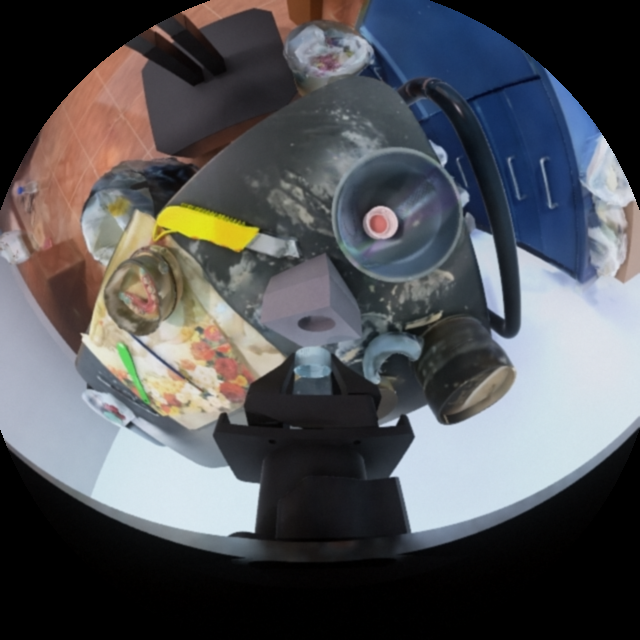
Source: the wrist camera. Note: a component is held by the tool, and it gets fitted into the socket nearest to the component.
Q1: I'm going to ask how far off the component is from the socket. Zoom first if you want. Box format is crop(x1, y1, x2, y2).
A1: crop(280, 290, 380, 390)
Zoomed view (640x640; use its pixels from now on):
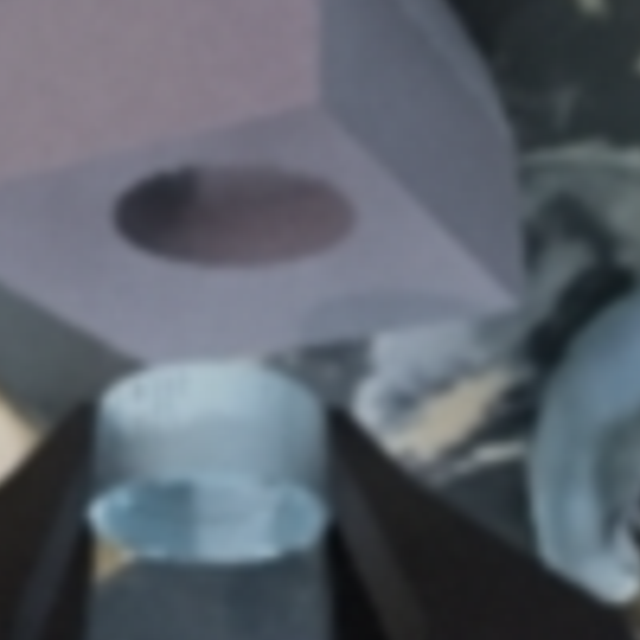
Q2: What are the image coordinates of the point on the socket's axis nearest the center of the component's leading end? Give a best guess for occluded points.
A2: [232, 397]
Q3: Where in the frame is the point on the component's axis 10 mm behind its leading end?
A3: [210, 478]
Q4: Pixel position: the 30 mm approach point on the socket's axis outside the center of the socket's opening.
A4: [231, 430]
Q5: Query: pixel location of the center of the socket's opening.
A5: [233, 220]
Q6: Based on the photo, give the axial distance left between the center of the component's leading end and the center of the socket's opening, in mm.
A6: 26
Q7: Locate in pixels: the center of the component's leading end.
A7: [210, 410]
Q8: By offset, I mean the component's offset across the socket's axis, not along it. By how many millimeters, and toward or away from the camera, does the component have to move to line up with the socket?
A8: 6 mm toward the camera.
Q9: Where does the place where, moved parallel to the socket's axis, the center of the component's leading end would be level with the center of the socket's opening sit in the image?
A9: [213, 236]
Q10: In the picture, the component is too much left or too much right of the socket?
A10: Too much left
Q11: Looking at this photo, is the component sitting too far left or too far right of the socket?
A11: It's sitting too far left.
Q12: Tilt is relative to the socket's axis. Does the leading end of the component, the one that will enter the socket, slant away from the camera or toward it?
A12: away
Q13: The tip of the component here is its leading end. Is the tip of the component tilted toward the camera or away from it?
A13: away
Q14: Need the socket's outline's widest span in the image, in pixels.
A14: 244
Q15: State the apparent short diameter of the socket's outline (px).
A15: 102
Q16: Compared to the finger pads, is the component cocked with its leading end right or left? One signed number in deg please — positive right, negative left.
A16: -0.3
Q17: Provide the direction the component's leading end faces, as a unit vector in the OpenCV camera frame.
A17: [-0.01, -0.83, 0.56]
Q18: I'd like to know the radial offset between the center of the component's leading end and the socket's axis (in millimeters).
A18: 6
